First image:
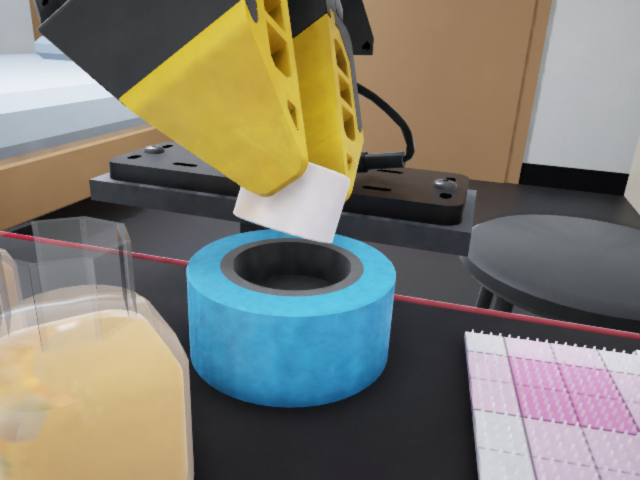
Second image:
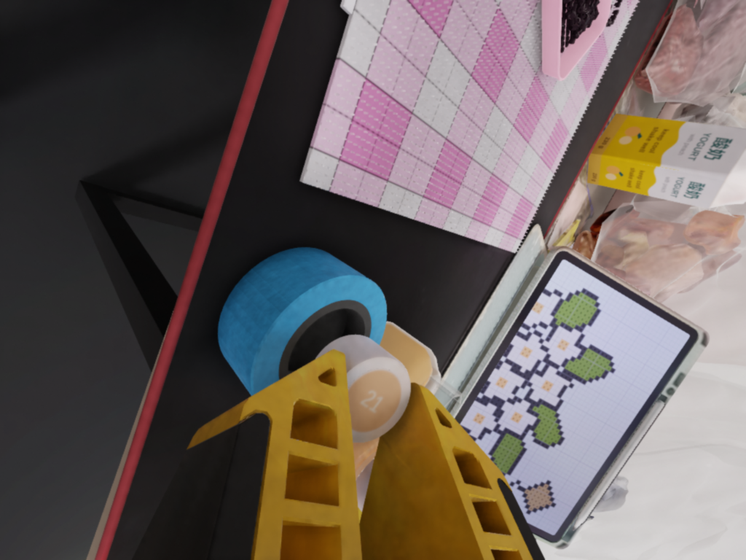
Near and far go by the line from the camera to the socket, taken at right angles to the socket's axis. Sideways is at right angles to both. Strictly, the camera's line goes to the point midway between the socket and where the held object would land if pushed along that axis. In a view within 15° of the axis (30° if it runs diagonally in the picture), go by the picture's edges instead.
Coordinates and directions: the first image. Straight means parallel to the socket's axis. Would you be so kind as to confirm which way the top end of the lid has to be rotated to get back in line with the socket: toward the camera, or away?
Toward

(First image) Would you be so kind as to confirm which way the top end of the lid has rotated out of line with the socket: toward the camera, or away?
Away

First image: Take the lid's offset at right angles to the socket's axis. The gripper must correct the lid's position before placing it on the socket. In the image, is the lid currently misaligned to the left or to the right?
To the left

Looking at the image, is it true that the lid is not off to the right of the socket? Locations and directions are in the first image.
Yes

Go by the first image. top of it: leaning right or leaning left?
right

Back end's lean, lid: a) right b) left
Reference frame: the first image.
a

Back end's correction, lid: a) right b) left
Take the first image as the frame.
b
